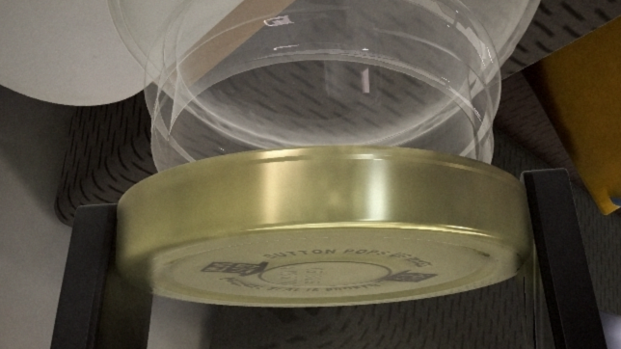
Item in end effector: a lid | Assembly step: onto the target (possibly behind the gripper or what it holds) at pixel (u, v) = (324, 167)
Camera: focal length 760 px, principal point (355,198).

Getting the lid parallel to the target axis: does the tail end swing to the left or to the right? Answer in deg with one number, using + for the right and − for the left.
-1.8

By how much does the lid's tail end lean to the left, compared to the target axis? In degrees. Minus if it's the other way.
-1.8

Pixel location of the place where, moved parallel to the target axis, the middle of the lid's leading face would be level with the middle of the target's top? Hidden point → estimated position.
(325,165)

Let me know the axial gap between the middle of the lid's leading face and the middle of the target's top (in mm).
9.6 mm

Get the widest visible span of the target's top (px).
346 px

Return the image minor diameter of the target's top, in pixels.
200 px

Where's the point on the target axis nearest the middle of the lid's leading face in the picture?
(324,215)

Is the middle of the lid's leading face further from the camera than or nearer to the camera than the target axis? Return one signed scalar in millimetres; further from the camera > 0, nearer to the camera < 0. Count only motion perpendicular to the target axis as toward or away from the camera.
-0.5

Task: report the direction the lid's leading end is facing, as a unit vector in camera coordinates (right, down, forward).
[-0.04, -0.96, 0.28]

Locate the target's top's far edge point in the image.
(324,249)

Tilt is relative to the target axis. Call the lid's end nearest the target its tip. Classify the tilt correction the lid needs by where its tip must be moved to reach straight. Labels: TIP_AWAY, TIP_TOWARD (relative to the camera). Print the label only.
TIP_AWAY
